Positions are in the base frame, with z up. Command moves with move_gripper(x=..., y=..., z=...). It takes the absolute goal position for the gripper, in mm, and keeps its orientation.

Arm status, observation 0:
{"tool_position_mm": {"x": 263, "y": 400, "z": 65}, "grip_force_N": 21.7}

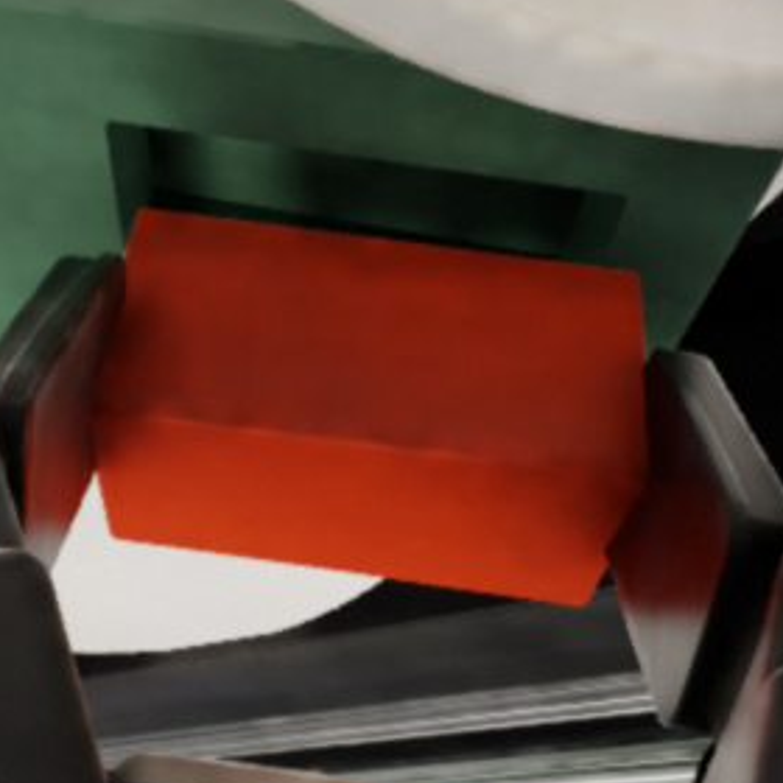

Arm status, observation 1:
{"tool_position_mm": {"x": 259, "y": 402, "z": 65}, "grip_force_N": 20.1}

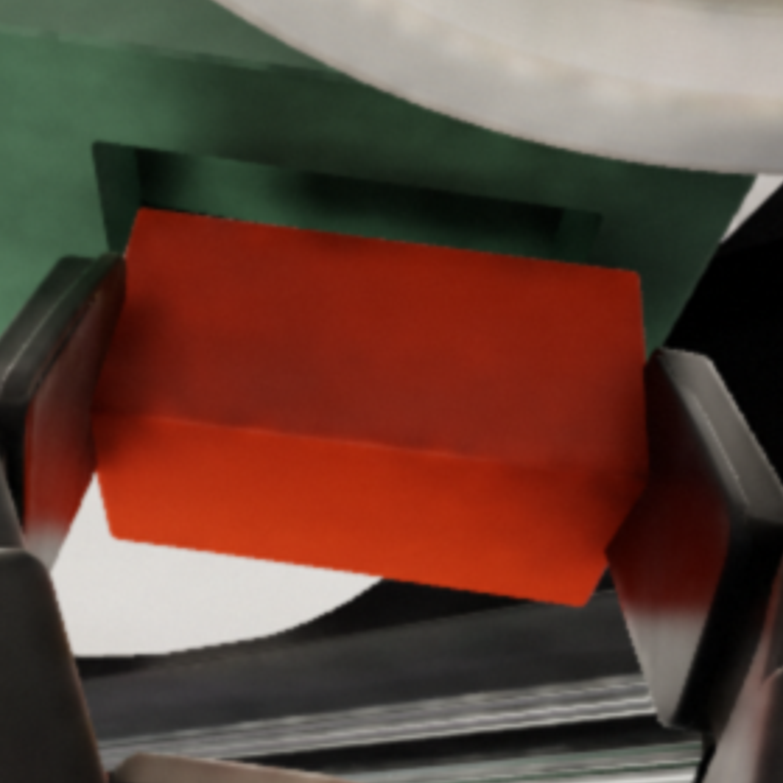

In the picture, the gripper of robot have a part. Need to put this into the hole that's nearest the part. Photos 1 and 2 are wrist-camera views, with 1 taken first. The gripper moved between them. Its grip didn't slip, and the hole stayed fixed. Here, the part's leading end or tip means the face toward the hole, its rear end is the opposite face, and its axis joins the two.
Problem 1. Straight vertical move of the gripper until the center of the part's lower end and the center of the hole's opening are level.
move_gripper(x=259, y=402, z=56)

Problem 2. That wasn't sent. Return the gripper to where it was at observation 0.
move_gripper(x=263, y=400, z=65)
